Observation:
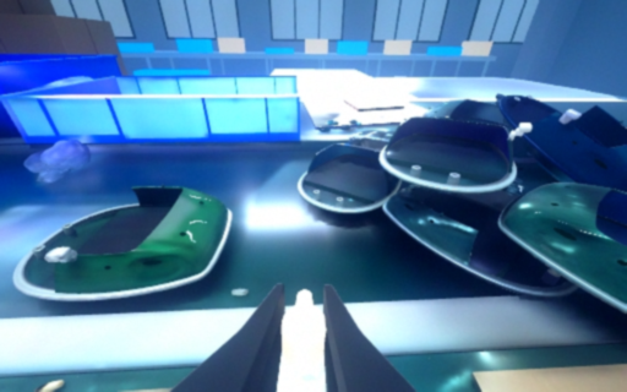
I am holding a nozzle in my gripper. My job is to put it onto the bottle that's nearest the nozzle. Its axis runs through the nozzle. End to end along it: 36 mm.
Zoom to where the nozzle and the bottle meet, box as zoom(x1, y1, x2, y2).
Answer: zoom(240, 242, 390, 392)
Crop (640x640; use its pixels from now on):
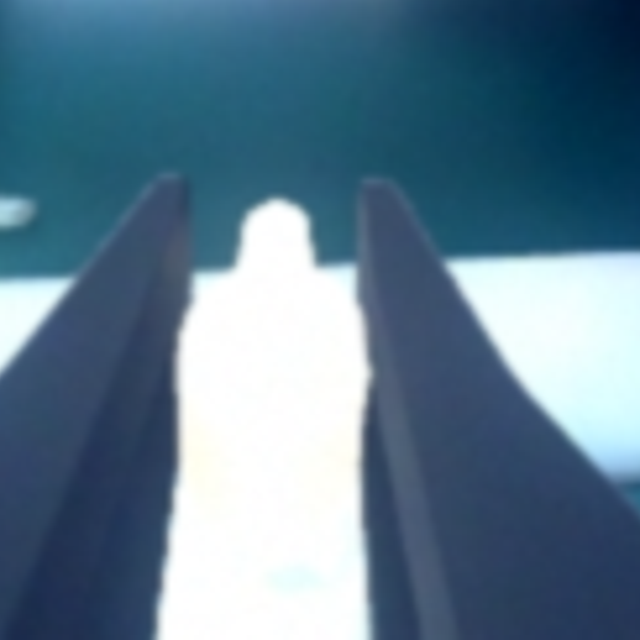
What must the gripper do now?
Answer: Tilt the nozzle's back end 3° away from the camera, pivoting on its leading end. Shift the nozzle 1.9 mm right and 2.1 mm towards the camera. Then slide it straight on.
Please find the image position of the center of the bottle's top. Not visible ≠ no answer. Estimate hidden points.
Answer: (293, 536)
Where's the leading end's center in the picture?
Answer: (272, 449)
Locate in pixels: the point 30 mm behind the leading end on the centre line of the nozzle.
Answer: (265, 263)
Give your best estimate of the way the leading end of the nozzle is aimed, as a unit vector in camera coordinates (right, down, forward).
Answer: [-0.01, 0.83, 0.57]
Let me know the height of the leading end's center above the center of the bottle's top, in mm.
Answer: 11.7 mm
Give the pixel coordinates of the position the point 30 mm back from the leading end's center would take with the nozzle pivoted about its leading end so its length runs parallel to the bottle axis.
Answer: (268, 245)
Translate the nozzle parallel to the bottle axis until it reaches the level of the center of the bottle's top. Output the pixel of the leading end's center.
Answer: (273, 513)
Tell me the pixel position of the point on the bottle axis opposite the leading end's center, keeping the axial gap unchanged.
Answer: (293, 472)
